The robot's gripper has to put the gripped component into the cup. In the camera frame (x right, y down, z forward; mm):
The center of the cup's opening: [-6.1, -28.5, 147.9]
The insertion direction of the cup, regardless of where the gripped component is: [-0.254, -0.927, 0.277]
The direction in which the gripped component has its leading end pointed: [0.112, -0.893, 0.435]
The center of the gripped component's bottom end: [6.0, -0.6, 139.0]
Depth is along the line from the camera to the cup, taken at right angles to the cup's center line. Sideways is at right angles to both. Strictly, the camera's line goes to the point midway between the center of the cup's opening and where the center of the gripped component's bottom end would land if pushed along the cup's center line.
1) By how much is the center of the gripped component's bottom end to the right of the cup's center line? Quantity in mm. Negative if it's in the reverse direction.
4.3

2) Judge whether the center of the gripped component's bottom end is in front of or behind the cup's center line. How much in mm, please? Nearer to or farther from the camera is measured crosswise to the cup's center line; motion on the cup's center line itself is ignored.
In front, 0.1 mm

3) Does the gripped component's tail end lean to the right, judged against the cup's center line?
No

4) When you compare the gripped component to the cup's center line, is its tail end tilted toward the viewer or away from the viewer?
Toward
